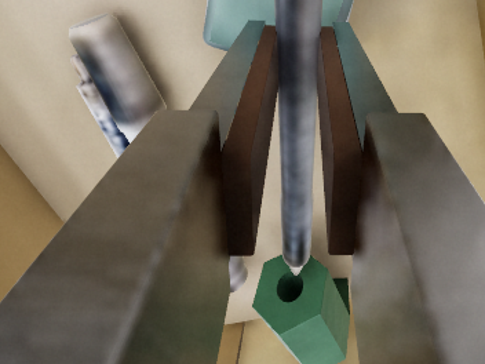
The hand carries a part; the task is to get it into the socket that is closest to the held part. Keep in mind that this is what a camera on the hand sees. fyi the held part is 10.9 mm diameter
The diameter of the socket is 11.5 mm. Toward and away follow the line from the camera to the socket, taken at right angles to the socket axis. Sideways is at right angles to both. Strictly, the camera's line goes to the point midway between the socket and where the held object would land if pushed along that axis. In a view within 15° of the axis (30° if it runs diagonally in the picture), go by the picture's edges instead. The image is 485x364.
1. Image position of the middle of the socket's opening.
[289, 286]
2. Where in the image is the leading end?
[296, 274]
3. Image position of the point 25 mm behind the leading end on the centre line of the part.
[296, 247]
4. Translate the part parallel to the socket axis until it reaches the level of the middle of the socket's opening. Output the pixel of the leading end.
[296, 275]
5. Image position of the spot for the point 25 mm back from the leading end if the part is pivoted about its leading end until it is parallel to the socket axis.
[279, 245]
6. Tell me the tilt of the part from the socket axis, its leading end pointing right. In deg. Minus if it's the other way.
-11
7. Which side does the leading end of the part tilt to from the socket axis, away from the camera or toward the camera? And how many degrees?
11 degrees away
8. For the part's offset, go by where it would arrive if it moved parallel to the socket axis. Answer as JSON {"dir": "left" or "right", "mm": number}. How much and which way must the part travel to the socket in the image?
{"dir": "left", "mm": 4.6}
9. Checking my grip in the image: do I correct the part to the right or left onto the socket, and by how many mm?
Left, 4.6 mm
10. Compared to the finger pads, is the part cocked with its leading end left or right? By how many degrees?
0 degrees
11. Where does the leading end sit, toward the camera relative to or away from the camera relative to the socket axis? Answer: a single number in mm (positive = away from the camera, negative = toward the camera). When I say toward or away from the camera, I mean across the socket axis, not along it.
1.8
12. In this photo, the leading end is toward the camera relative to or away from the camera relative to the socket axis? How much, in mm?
1.8 mm away
